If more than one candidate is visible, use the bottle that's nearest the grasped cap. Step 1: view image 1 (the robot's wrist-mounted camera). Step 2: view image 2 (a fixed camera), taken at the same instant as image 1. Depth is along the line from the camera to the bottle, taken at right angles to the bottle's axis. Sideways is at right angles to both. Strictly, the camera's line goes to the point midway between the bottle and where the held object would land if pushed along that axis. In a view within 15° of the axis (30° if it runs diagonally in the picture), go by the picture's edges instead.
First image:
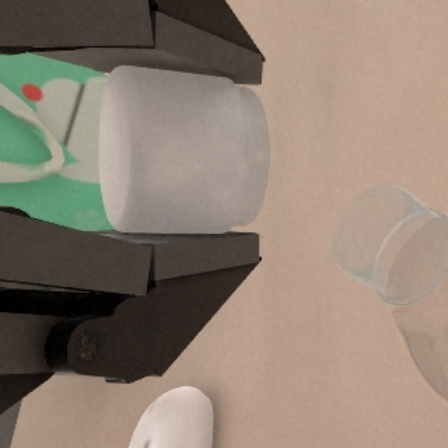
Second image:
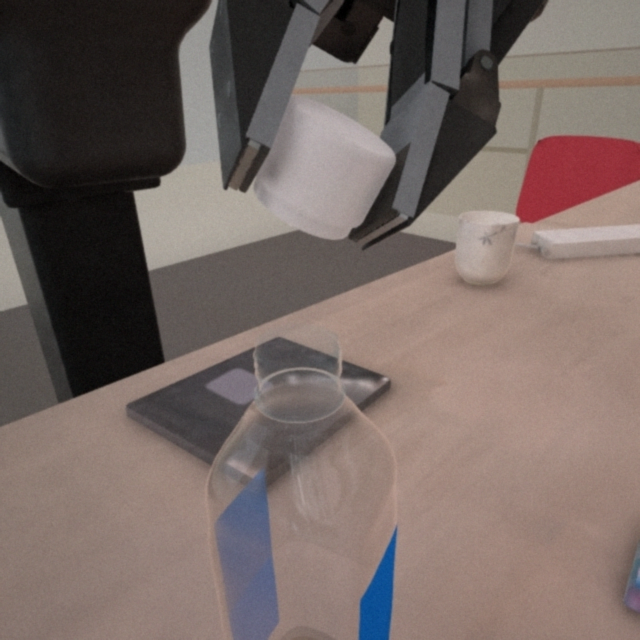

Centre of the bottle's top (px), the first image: [373, 229]
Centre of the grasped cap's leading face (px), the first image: [245, 157]
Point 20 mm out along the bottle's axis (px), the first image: [314, 191]
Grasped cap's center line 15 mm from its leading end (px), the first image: [167, 152]
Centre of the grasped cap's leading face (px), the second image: [301, 209]
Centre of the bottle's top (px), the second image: [297, 348]
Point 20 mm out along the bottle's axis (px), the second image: [294, 286]
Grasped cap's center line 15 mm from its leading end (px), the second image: [326, 159]
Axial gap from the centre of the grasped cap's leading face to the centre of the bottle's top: 40.9 mm
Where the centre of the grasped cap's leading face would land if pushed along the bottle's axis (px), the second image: [306, 340]
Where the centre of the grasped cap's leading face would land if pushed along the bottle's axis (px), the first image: [379, 242]
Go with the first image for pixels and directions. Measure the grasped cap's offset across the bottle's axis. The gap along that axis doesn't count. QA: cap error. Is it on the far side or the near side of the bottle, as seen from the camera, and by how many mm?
Near side, 5.1 mm
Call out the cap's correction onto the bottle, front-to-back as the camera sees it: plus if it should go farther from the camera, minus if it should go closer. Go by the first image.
+5.1 mm
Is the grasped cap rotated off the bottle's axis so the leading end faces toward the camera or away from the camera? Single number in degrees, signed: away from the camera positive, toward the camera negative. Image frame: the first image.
-3
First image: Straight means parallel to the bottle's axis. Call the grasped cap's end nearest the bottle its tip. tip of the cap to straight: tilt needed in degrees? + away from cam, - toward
+3°
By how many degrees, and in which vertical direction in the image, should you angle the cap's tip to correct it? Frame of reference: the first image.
29° down
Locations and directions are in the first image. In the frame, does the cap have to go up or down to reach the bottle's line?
It has to go up in the frame.
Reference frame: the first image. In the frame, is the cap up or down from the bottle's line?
It's down from the line in the frame.
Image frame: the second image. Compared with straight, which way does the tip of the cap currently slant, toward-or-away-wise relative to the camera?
Away from the camera
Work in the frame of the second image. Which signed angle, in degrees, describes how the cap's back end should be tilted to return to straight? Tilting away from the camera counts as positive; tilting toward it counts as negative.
+10°
